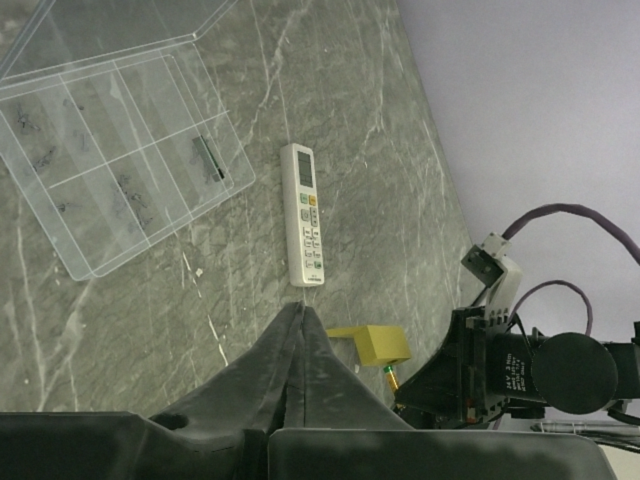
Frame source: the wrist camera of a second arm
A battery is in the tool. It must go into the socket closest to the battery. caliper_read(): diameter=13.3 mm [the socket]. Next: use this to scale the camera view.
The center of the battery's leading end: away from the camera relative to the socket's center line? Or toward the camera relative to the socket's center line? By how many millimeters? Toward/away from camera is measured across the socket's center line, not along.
Can't tell exactly from this view: probably between 7.0 mm toward and 13.0 mm away. I'd look again from closer, or from another side.
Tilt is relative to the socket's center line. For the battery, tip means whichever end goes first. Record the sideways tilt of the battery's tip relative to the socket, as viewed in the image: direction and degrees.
Left, 4°
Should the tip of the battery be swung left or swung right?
It should be swung right.
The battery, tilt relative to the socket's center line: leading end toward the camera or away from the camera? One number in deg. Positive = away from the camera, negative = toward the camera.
-7
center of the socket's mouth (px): (391, 361)
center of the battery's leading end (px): (386, 365)
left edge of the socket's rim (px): (385, 363)
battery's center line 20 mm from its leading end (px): (394, 384)
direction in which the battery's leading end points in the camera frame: [-0.34, -0.88, 0.32]
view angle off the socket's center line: 78°
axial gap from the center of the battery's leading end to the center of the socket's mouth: 2.4 mm
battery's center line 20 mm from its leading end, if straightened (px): (392, 384)
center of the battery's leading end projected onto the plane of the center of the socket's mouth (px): (386, 363)
